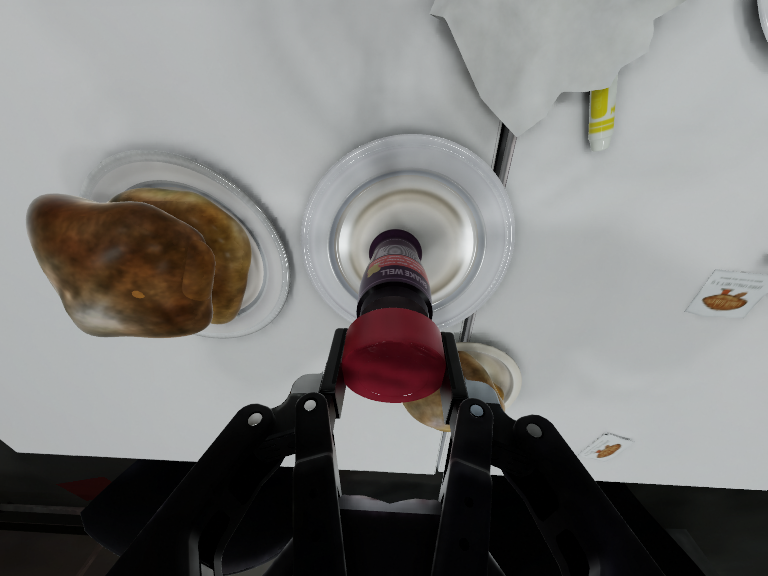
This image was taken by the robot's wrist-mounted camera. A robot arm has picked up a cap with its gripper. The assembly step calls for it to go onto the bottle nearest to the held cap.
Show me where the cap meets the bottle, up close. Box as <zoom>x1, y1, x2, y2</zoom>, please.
<zoom>300, 240, 460, 400</zoom>
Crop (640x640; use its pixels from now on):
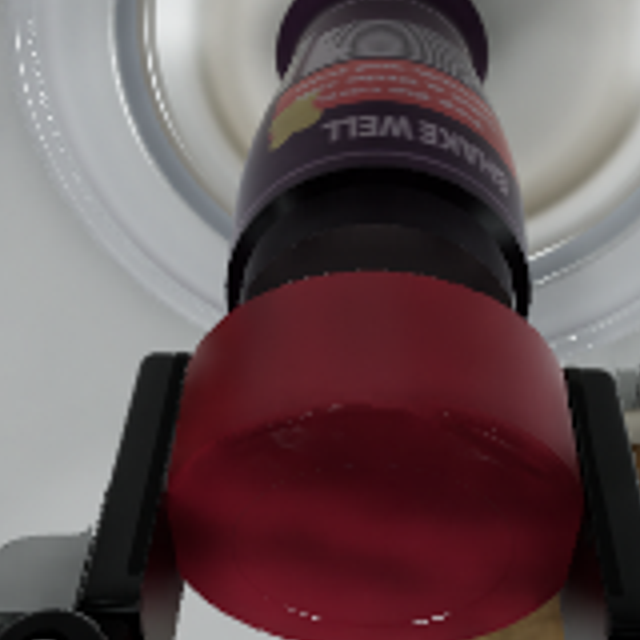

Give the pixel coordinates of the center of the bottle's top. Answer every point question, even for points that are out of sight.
[376, 345]

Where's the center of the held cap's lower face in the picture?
[373, 408]

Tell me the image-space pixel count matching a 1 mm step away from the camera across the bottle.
5.4

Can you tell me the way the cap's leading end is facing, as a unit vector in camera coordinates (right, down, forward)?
[0.03, -0.63, 0.78]

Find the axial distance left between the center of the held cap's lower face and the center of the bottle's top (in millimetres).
19 mm

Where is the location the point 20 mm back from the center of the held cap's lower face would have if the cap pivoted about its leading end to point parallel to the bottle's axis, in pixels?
[371, 527]

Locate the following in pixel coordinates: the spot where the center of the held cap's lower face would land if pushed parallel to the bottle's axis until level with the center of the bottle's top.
[374, 318]

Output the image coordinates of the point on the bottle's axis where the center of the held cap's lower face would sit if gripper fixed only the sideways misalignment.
[374, 437]

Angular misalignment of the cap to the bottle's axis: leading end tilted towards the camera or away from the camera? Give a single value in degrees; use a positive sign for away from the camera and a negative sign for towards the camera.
-9

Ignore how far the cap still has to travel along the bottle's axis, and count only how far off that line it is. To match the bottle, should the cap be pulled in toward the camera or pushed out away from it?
Pushed out

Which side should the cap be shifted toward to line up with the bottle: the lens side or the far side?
the far side
